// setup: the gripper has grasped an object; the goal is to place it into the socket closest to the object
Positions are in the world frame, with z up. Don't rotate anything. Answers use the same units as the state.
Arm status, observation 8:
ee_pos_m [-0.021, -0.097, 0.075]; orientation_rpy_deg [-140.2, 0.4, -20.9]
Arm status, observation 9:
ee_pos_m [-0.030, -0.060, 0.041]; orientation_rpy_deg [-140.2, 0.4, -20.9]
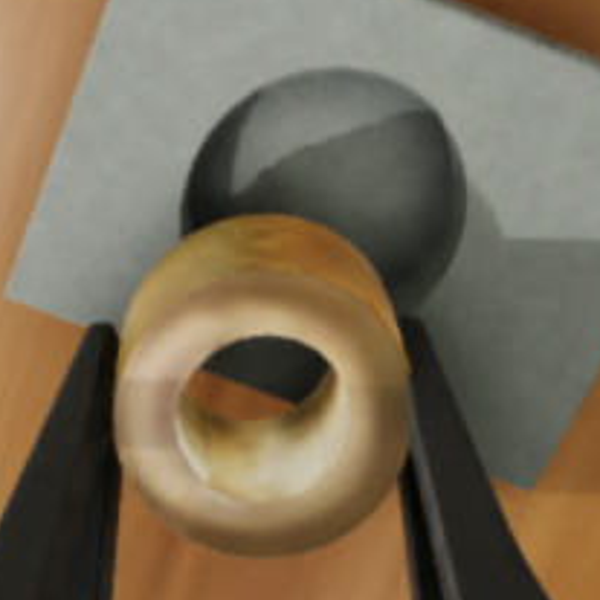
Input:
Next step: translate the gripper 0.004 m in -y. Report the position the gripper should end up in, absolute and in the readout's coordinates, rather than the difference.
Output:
[-0.030, -0.064, 0.041]
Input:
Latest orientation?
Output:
[-140.2, 0.4, -20.9]
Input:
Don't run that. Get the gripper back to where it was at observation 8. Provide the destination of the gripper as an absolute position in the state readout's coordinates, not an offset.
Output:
[-0.021, -0.097, 0.075]
